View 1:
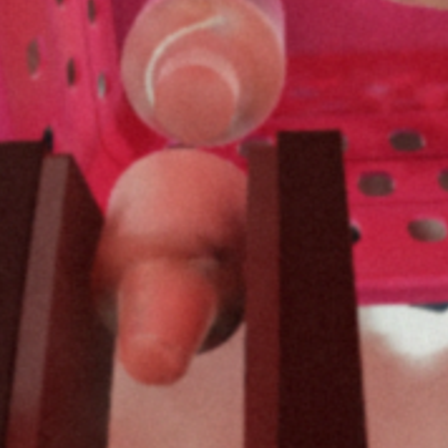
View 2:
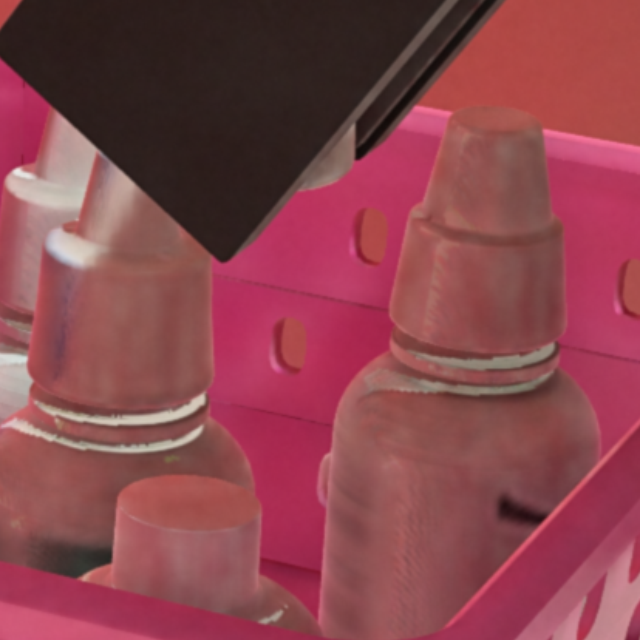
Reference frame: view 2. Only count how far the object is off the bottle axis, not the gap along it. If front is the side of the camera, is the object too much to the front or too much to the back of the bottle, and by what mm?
Too much to the back, 0.9 mm.

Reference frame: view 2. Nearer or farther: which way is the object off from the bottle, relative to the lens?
Farther

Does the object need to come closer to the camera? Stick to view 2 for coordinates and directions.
Yes.

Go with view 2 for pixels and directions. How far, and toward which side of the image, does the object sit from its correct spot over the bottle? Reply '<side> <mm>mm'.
right 2.8mm
